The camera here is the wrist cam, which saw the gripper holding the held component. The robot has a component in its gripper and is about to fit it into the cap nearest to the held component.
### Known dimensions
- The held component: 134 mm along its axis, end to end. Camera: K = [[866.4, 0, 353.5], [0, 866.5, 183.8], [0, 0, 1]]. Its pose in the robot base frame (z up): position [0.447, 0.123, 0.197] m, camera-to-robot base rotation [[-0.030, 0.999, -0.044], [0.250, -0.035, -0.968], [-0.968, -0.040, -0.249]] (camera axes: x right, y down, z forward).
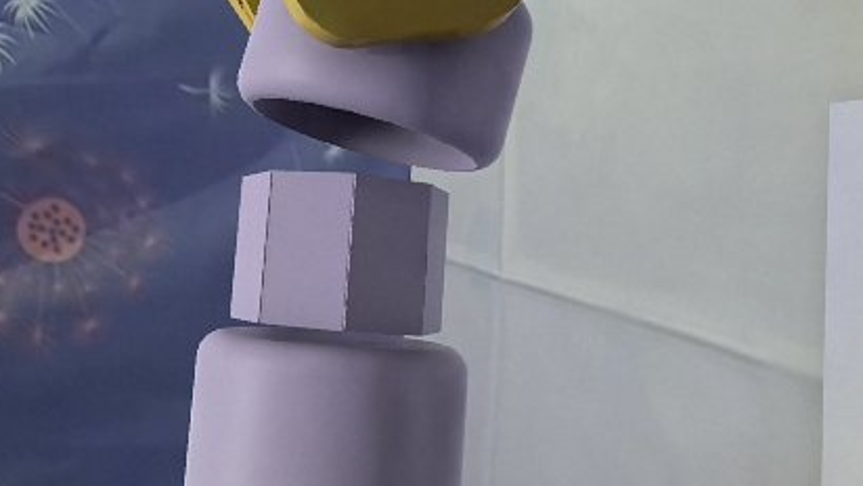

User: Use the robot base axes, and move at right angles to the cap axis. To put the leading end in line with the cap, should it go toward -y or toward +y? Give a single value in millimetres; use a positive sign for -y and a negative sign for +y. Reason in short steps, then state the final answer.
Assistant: Move to the right ≈ 0.3 mm, along [0.24, 0.23, -0.94]
Move away from the viewer ≈ -2.6 mm, along [0.06, -0.97, -0.22]
y: 0.3 × 0.23 + -2.6 × -0.97 = 2.6 mm
=> -2.6

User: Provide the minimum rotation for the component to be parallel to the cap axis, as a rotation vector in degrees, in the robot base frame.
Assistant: [1, -11, -3]

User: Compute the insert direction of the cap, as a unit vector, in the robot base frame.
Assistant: [-0.97, 0.00, -0.25]

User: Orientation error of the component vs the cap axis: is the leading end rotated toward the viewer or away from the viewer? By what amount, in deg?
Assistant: Away, 1°

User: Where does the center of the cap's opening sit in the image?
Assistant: [364, 136]

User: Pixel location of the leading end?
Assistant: [346, 185]

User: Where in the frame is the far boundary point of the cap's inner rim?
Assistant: [359, 152]

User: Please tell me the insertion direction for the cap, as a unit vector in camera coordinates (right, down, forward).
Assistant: [0.27, -0.96, 0.10]

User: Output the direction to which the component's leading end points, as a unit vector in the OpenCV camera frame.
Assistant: [0.08, -0.99, 0.11]

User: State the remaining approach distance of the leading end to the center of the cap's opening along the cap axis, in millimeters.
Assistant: 3.9 mm

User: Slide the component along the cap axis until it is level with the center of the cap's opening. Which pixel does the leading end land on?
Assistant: [359, 140]
